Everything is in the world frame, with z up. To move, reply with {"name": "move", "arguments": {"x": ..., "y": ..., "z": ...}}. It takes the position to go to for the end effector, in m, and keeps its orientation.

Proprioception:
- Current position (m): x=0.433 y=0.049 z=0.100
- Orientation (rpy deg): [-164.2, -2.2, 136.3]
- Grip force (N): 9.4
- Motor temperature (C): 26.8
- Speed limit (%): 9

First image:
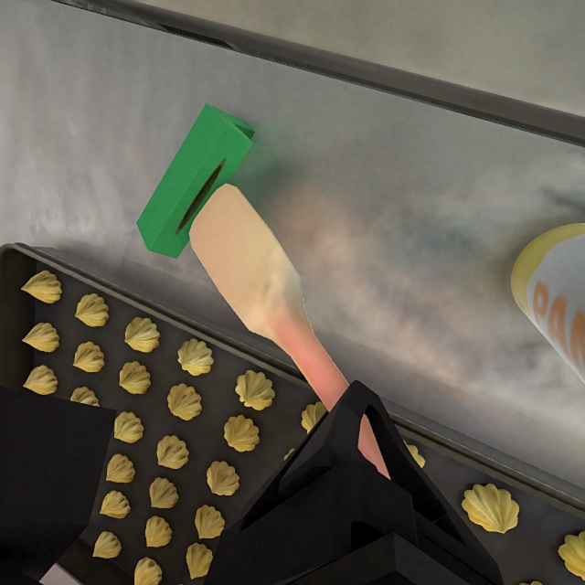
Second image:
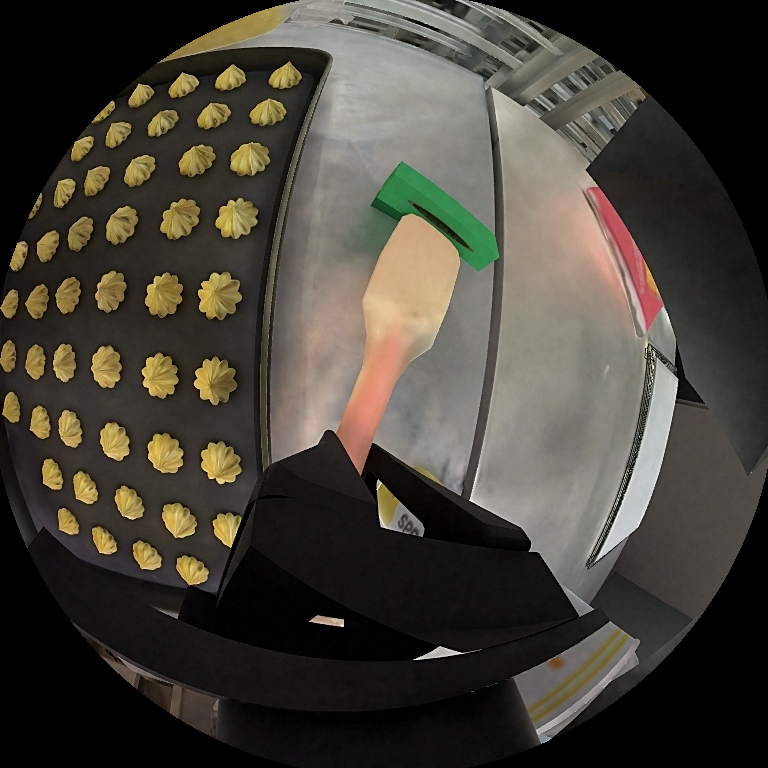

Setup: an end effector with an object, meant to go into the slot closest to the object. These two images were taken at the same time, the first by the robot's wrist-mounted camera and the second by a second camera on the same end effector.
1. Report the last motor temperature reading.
26.8 C

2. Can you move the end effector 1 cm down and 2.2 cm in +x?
{"name": "move", "arguments": {"x": 0.455, "y": 0.049, "z": 0.090}}
